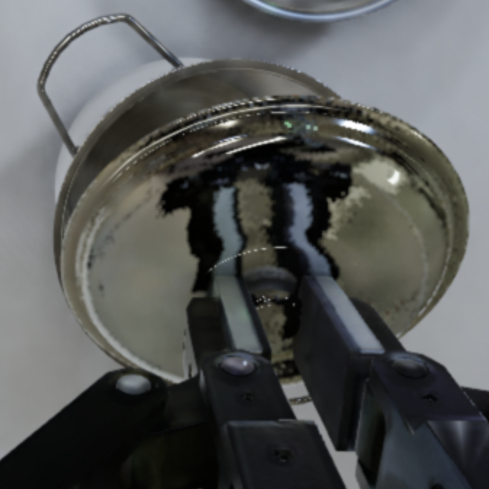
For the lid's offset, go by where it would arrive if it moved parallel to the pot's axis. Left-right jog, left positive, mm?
1.0 mm
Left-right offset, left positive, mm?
-1.0 mm
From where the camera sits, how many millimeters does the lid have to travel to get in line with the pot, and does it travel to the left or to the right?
1.0 mm, to the left
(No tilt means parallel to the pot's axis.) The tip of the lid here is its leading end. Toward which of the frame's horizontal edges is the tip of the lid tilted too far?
Toward the top edge
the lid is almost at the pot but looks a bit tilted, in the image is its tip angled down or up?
its tip is angled up.
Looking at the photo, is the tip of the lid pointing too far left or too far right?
It's pointing too far right.
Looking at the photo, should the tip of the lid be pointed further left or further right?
It should be pointed further left.
